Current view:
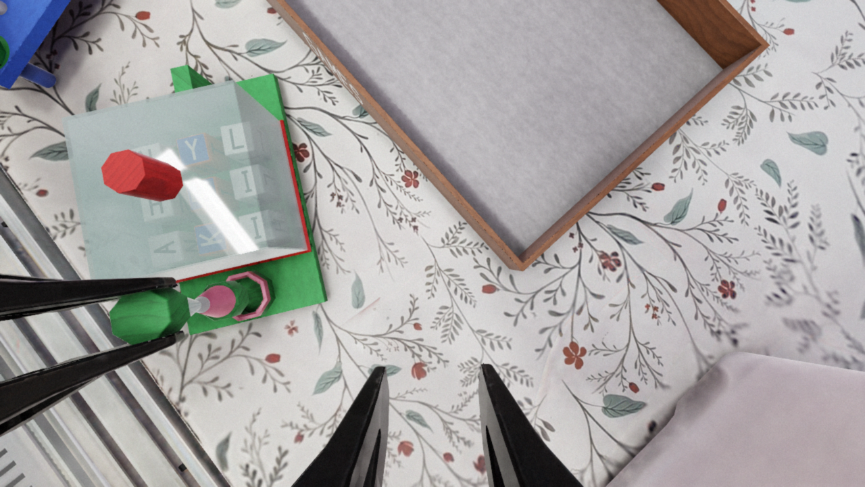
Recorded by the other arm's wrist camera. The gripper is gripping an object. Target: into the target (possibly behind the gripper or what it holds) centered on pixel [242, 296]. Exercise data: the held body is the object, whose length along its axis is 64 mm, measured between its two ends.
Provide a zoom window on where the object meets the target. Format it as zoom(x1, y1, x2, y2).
zoom(20, 180, 280, 440)
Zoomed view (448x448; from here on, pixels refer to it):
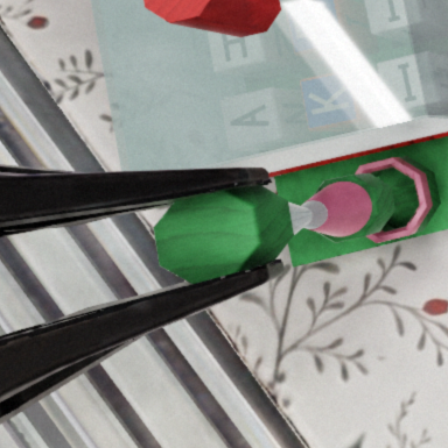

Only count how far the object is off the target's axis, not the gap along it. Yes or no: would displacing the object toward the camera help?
No

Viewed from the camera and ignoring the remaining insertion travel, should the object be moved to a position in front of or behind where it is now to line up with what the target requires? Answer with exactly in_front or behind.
behind

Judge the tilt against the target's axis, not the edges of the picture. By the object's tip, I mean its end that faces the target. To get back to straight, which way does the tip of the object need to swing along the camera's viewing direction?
Toward the camera

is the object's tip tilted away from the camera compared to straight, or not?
yes

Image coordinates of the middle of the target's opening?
(384, 200)

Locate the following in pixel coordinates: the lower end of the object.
(362, 204)

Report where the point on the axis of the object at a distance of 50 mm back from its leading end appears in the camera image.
(253, 226)

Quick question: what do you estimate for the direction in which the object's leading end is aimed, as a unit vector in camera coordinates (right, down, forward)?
[-0.14, 0.08, 0.99]

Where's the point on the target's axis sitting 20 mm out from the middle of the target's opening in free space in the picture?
(346, 208)

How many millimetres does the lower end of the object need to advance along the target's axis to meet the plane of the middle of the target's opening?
15.0 mm

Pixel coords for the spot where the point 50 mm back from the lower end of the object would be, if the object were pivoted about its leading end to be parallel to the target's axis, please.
(224, 234)

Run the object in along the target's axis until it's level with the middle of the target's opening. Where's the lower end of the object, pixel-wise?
(389, 198)

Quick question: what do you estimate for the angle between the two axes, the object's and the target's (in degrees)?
8 degrees
